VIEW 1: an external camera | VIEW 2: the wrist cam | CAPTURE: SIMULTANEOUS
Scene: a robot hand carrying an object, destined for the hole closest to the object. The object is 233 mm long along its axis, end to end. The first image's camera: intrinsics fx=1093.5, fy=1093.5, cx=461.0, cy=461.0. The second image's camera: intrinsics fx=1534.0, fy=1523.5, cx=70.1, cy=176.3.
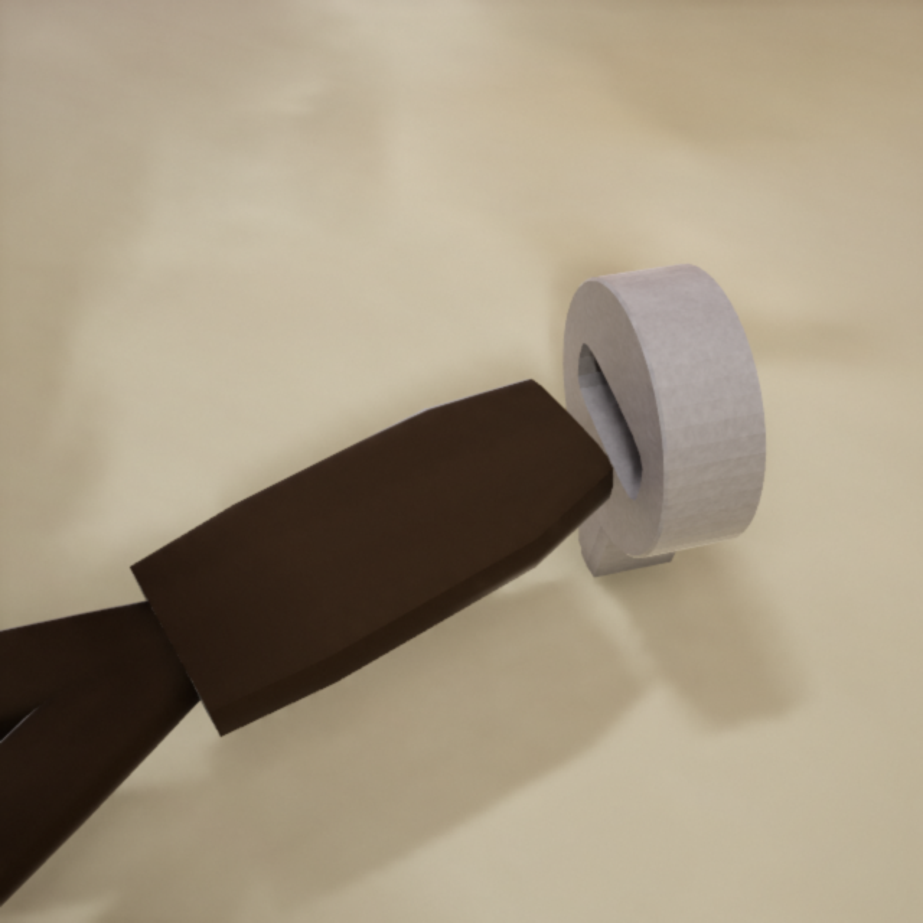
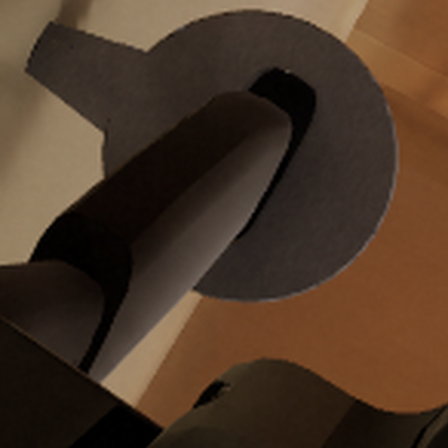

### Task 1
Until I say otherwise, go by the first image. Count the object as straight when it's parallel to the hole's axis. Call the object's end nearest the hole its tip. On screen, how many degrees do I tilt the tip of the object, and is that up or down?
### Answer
18°, down

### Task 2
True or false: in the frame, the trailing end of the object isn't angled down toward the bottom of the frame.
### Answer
False

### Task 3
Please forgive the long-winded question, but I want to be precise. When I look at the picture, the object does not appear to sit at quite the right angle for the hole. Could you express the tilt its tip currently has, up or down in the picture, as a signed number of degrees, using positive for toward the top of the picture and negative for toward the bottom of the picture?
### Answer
+18°

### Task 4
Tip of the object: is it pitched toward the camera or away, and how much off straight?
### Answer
Away, 10°

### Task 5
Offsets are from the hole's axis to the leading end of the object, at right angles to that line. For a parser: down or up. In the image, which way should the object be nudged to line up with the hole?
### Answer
up

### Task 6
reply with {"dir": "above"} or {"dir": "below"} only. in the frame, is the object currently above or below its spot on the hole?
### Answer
{"dir": "below"}
